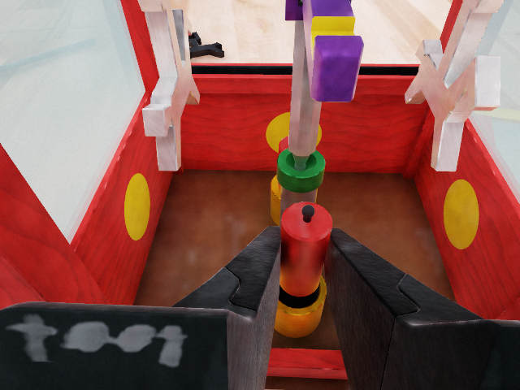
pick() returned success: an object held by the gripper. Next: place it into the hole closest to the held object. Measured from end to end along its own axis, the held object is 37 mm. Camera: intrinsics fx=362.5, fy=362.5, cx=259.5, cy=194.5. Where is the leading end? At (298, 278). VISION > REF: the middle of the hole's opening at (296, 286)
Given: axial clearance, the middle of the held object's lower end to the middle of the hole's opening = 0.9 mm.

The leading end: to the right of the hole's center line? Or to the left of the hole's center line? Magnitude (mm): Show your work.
Leading end at (298, 278), hole at (296, 286)
Gap along the axis ≈ 0.9 mm
Pushed straight in, it lands at (298, 280)
Its miss has a component of 1.0 px to the right
Scale that way ≈ 2.98 px/mm
Offset = 1.0 / 2.98 = 0.3 mm
Answer: 0.3 mm right
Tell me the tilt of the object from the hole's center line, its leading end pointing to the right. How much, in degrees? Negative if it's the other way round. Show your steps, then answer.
Leading end at (298, 278)
30 mm back along its center line: (306, 223)
If it were straight, that would be at (304, 223)
The difference has a component of 1.6 px to the right
At about 3.63 px/mm, that's 1.6 / 3.63 = 0.4 mm
Its rear end leans asin(0.4 / 30) = 1° that way, so its leading end points to the left
Answer: -1
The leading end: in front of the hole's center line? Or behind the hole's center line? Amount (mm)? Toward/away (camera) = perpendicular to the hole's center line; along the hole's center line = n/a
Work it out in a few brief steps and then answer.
Leading end at (298, 278), hole at (296, 286)
Gap along the axis ≈ 0.9 mm
Pushed straight in, it lands at (298, 280)
Its miss has a component of 6.9 px away from the viewer
Scale that way ≈ 2.63 px/mm
Offset = 6.9 / 2.63 = 2.6 mm
Answer: 2.6 mm behind
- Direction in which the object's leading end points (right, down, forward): [0.01, 0.68, 0.74]
